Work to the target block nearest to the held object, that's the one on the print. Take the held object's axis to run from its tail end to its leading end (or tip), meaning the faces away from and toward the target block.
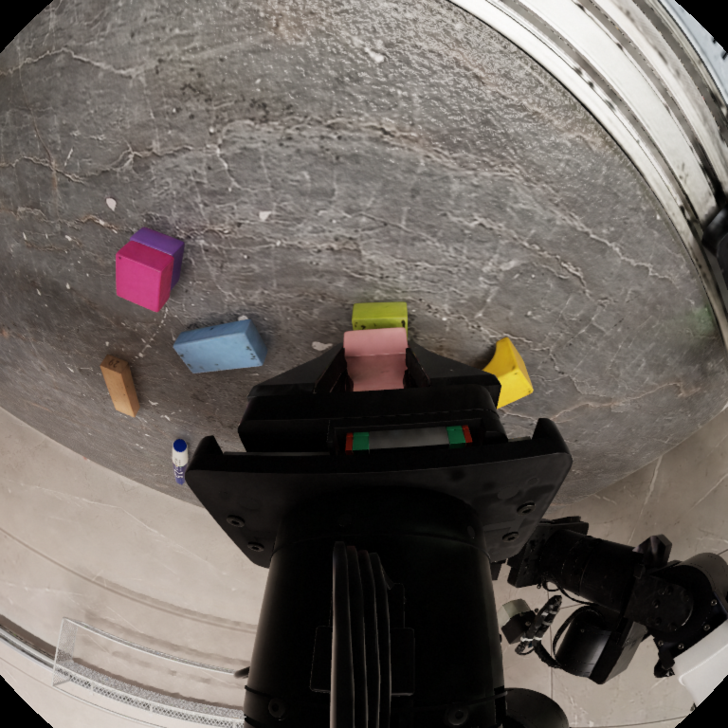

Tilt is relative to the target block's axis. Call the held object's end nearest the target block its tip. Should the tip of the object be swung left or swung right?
It should be swung right.
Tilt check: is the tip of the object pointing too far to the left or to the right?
left
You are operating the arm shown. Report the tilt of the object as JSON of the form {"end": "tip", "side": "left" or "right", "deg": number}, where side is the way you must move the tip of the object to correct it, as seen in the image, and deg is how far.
{"end": "tip", "side": "right", "deg": 4}
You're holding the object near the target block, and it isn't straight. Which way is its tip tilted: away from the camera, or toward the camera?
toward
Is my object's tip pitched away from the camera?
No.
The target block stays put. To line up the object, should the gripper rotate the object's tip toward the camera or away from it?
Rotate the tip 12° away from the camera.
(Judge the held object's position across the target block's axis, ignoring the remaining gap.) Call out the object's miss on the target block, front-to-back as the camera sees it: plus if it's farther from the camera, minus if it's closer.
-8.6 mm
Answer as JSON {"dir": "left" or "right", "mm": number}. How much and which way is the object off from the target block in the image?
{"dir": "left", "mm": 2.3}
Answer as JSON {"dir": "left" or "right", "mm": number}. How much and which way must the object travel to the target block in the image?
{"dir": "right", "mm": 2.3}
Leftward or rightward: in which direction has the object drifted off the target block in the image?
Leftward
